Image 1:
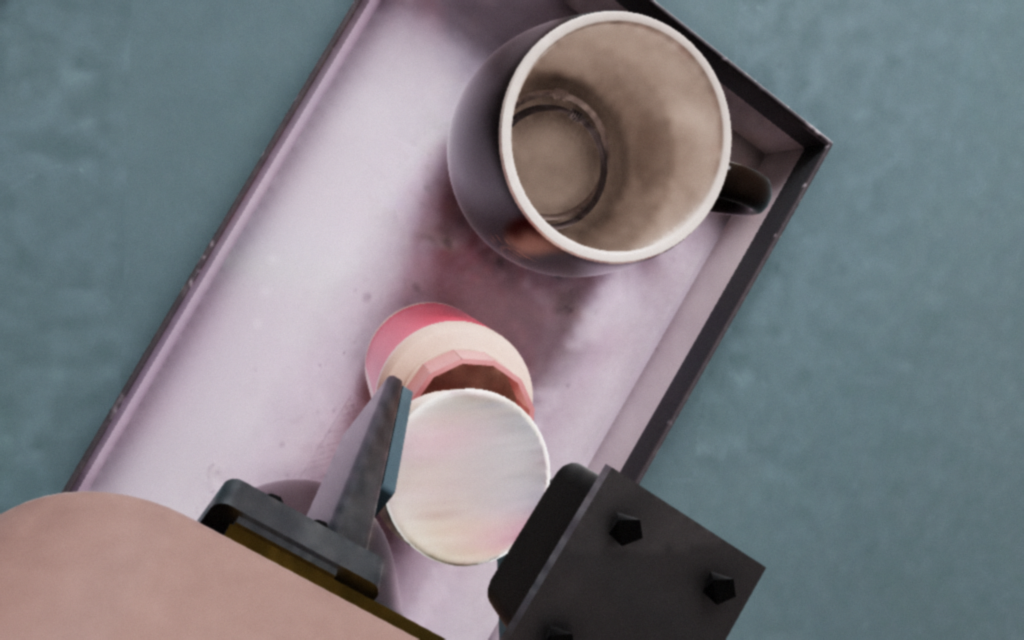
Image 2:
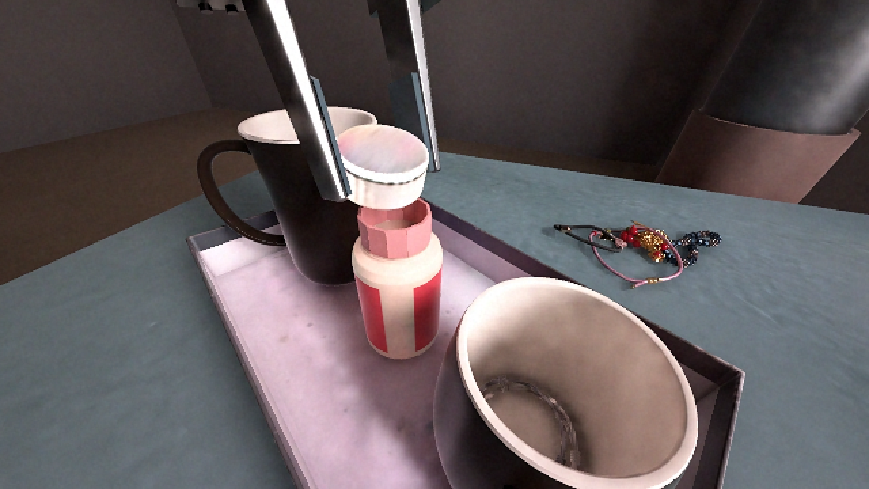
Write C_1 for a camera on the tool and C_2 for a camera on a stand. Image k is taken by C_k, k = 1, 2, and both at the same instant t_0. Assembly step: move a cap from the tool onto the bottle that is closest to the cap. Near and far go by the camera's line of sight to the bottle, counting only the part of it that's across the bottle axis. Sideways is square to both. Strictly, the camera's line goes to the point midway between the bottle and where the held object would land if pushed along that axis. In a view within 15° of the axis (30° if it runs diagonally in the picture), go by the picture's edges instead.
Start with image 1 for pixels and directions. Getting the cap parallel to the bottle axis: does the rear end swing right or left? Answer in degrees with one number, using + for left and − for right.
14
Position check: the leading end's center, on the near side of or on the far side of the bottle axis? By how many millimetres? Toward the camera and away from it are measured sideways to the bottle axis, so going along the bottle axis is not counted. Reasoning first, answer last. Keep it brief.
Image 1: leading end at [448, 470], bottle at [471, 422]
Image 2: leading end at [380, 182], bottle at [394, 210]
Let g be the gap along the axis, d the offset away from image 1's camera, and s the offset to the right in image 1
s ≈ -11.7 mm
In image 1 it looks 6.1 mm out along the axis: 0.31 g + 0.95 d + 0.09 s = 6.1
In image 2 it looks 14.2 mm out along the axis: 0.86 g - 0.05 d - 0.5 s = 14.2
Solving: g = 10.0 mm, d = 4.3 mm
Answer: 4.3 mm to the far side
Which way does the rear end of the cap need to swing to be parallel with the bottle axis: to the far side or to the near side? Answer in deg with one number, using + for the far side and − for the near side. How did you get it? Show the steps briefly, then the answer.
Leading end at [448, 470]
10 mm back along its center line: [460, 473]
If it were straight, that would be at [454, 483]
The difference has a component of 4.5 px to the near side
At about 3.87 px/mm, that's 4.5 / 3.87 = 1.2 mm
Its rear end leans asin(1.2 / 10) = 7° that way, so its leading end points to the far side
Answer: 7
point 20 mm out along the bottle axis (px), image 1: [486, 442]
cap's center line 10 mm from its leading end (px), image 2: [382, 164]
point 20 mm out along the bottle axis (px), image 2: [391, 171]
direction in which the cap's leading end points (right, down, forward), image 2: [-0.19, 0.64, 0.74]
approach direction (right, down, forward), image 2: [-0.02, 0.80, 0.61]
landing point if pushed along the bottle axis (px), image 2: [382, 200]
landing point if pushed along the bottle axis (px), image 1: [442, 459]
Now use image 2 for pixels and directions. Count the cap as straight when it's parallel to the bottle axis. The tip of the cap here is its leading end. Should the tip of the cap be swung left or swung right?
It should be swung right.
